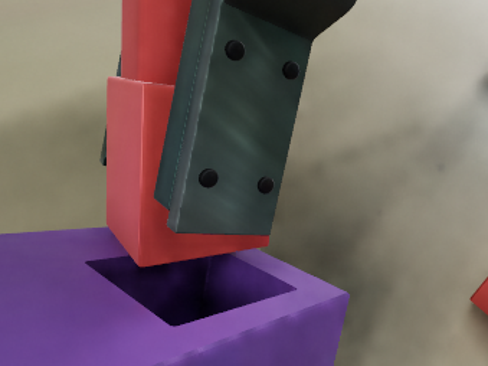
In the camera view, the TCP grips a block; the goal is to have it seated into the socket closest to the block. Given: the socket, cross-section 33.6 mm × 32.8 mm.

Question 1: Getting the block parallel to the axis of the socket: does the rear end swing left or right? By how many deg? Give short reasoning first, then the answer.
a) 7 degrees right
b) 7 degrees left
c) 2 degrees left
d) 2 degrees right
Leading end at (187, 235)
10 mm back along its center line: (188, 198)
If it were straight, that would be at (193, 198)
The difference has a component of 4.7 px left
At about 4.08 px/mm, that's 4.7 / 4.08 = 1.2 mm
Its rear end leans asin(1.2 / 10) = 7° that way, so its leading end points right
=> a

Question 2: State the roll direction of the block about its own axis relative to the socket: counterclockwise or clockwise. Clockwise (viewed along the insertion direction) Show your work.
Across its leading end, its midline runs from (120, 243) to (242, 227)
Matched to the socket, that would run from (126, 248) to (234, 224)
So it's rolled about 14° clockwise
=> Clockwise

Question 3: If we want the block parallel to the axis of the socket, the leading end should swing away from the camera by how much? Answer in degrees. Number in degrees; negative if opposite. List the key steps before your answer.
Leading end at (187, 235)
10 mm back along its center line: (188, 198)
If it were straight, that would be at (193, 198)
The difference has a component of 0.4 px closer to the camera
At about 0.86 px/mm, that's 0.4 / 0.86 = 0.5 mm
Its rear end leans asin(0.5 / 10) = 3° that way, so its leading end points farther from the camera
=> -3

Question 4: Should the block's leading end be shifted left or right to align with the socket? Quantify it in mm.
Right, 4.0 mm

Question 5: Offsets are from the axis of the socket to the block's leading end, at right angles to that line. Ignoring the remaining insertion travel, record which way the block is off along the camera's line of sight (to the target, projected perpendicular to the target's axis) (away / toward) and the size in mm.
Away, 18.7 mm

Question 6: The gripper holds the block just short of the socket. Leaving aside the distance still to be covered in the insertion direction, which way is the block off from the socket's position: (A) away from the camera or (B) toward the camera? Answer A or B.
A

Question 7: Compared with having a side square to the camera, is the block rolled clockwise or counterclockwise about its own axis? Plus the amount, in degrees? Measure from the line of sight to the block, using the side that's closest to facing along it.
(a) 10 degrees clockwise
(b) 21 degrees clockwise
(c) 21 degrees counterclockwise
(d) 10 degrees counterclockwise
c

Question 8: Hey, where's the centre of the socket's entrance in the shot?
(197, 276)

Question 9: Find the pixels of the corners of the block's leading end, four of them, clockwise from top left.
(105, 223), (219, 212), (269, 246), (138, 268)

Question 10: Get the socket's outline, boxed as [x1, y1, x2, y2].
[83, 244, 298, 327]

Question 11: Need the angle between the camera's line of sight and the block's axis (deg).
70 degrees

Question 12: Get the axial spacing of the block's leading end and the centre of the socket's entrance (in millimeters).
3.4 mm

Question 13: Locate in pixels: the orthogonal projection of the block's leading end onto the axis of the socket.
(199, 261)
